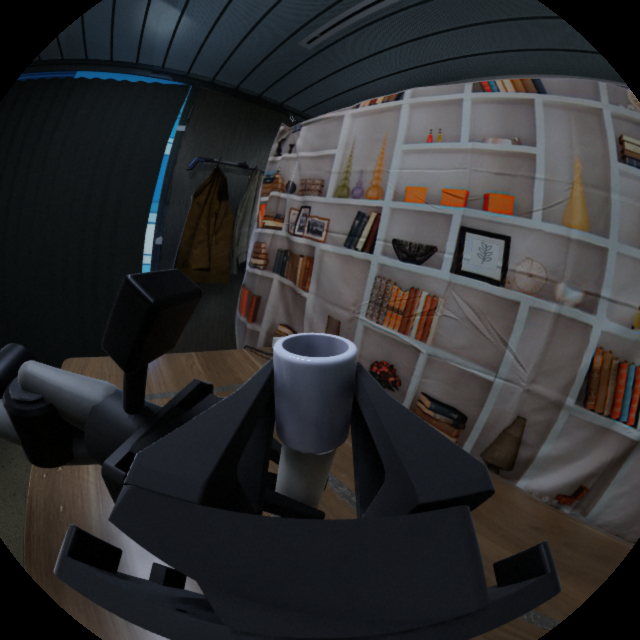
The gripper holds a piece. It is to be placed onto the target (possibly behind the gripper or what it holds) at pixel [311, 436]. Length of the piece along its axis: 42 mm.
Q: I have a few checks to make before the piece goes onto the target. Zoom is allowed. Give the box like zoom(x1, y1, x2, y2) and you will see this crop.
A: zoom(230, 300, 400, 470)
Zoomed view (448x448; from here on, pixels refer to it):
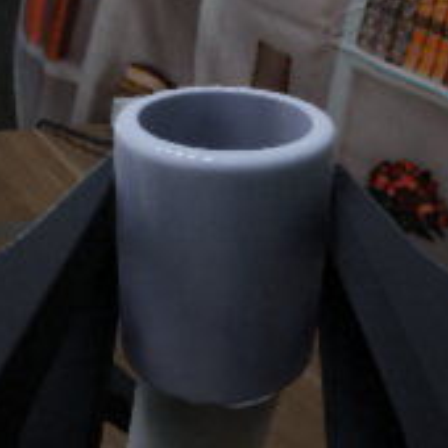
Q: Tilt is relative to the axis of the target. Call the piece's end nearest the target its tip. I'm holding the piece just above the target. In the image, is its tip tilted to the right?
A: Yes
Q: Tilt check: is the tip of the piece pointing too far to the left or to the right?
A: right
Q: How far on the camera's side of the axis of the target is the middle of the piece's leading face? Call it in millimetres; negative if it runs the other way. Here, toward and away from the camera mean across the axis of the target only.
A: 1
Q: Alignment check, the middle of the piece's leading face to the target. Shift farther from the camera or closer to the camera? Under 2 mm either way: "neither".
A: neither
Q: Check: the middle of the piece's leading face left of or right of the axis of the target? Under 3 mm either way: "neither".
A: neither
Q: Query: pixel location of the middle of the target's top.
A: (214, 358)
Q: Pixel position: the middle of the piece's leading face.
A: (217, 343)
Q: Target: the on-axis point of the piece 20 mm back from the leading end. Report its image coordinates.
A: (220, 246)
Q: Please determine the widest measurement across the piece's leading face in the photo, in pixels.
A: 192
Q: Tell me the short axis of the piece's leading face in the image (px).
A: 115
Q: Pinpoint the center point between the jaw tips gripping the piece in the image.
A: (223, 186)
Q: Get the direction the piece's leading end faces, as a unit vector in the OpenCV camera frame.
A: [-0.04, 0.97, 0.25]
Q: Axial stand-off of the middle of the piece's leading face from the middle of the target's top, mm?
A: 4 mm
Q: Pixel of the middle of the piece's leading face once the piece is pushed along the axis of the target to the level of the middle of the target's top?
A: (213, 360)
